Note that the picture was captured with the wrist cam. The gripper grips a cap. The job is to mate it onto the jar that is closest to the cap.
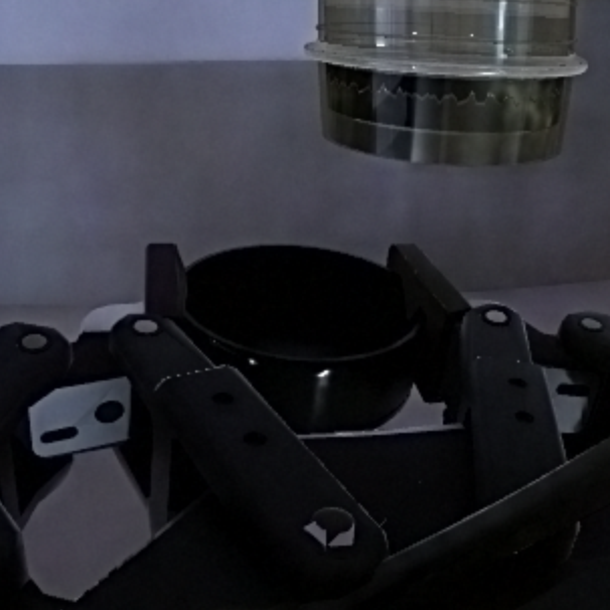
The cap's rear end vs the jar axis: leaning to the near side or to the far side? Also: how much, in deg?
far side, 2 degrees
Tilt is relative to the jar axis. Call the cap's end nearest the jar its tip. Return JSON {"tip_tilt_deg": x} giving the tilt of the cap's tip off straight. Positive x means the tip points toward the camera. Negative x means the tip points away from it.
{"tip_tilt_deg": 2}
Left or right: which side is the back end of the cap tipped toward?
Left
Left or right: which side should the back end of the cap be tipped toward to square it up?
Right
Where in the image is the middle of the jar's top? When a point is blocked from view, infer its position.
[441, 136]
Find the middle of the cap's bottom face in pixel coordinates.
[300, 293]
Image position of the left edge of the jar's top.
[320, 130]
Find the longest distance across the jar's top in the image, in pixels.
239 px
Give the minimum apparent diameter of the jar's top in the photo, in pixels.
50 px
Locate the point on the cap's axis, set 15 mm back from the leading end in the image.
[292, 353]
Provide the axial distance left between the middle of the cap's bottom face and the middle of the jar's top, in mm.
34.5 mm
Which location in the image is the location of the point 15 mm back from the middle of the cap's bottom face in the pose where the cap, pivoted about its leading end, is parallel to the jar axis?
[296, 355]
